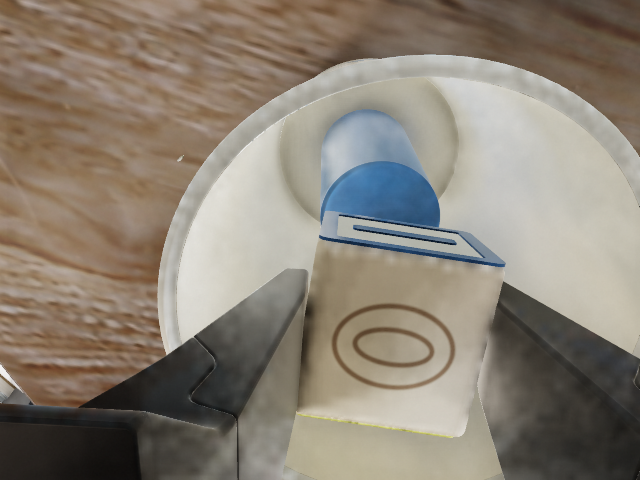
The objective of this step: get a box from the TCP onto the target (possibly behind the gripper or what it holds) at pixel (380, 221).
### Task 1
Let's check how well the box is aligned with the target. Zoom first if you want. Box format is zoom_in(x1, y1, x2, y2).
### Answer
zoom_in(190, 110, 560, 480)
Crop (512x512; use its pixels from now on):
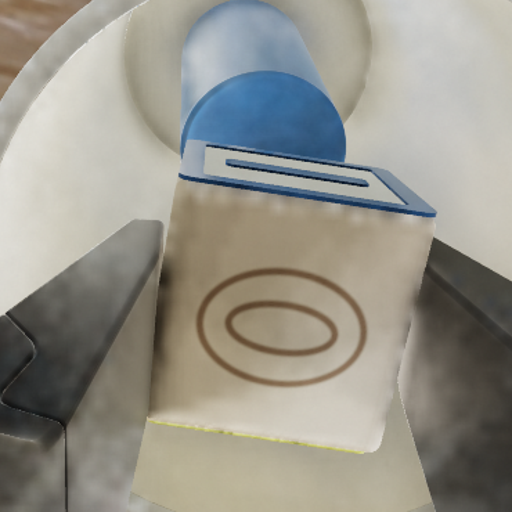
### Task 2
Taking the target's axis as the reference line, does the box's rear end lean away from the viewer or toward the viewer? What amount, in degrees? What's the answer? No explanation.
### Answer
toward, 9.6°
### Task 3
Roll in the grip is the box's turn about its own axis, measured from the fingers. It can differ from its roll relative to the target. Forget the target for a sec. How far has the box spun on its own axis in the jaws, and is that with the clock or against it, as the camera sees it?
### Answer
6.7 degrees with the clock
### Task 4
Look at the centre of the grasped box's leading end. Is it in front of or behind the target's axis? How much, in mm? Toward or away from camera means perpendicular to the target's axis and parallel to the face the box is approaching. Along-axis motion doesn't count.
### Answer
behind, 4 mm
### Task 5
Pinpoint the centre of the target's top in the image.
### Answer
(263, 154)
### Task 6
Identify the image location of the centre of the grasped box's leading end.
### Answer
(266, 252)
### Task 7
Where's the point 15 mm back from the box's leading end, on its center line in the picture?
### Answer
(275, 290)
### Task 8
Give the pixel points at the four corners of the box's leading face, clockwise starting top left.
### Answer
(186, 134), (386, 168), (341, 363), (152, 332)
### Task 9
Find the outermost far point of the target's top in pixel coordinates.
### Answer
(277, 227)
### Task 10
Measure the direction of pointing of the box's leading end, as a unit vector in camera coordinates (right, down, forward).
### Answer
[0.02, -0.24, 0.97]
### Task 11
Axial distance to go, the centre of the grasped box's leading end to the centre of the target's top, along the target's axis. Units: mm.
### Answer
28 mm
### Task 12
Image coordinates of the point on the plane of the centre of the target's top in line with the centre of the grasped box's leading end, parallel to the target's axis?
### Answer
(252, 177)
